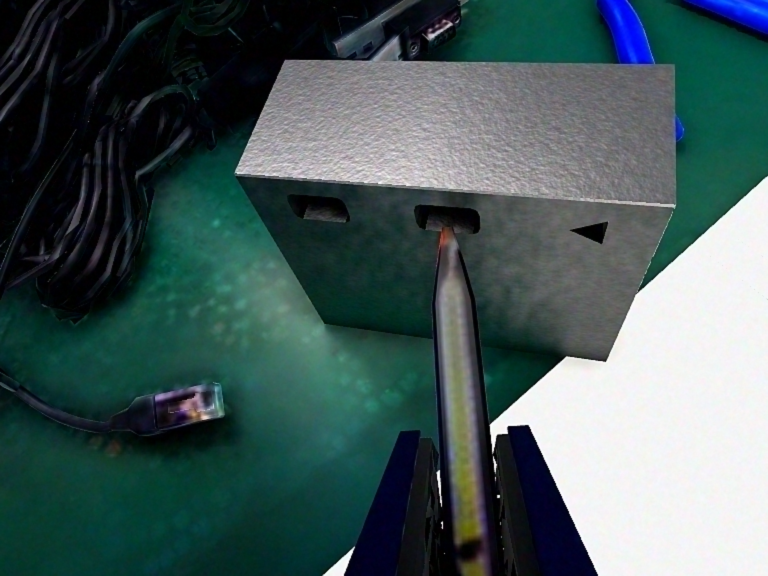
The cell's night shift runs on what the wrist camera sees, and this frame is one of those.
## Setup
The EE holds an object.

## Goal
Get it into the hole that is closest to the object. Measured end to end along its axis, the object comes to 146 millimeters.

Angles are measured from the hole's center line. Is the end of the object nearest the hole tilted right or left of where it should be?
left

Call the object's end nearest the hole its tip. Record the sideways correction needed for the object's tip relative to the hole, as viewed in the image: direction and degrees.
Right, 13.8°

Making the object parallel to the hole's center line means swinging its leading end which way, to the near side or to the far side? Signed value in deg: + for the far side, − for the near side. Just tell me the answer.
-0.8
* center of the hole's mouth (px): x=447, y=219
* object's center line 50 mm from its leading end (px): x=464, y=442
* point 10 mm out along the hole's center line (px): x=439, y=254
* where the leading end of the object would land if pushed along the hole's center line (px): x=449, y=220
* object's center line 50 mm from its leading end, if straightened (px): x=403, y=436
